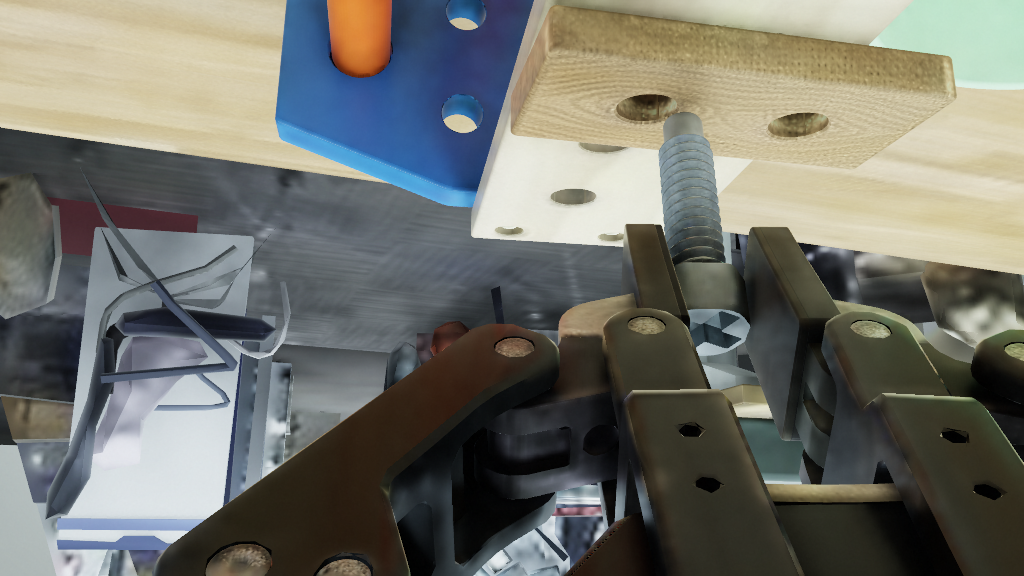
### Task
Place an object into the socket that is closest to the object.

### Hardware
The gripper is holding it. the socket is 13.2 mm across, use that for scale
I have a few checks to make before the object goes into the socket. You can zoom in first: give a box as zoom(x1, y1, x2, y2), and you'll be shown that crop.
zoom(550, 20, 820, 290)
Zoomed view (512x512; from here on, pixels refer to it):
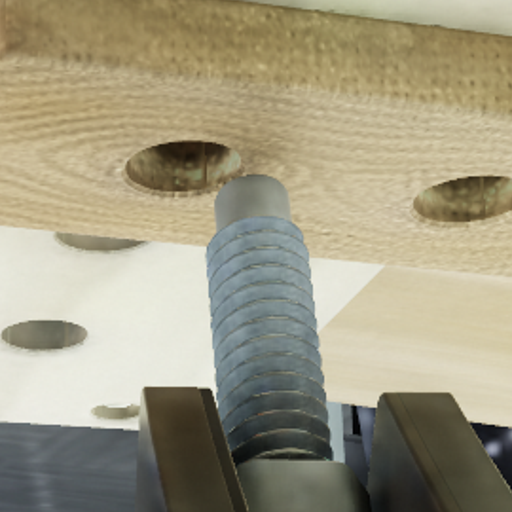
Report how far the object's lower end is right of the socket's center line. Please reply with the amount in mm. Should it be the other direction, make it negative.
7.5
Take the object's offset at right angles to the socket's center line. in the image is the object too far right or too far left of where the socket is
too far right
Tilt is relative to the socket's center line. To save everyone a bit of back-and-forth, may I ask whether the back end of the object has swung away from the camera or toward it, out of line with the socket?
Toward
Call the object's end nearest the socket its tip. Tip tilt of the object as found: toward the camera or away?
As found, the tip is tilted 18° away from the camera.
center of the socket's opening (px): [183, 169]
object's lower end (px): [251, 197]
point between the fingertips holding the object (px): [285, 484]
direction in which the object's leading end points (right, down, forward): [0.03, -0.83, 0.55]
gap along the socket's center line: 4.4 mm
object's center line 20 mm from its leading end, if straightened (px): [257, 363]
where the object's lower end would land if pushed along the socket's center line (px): [249, 162]
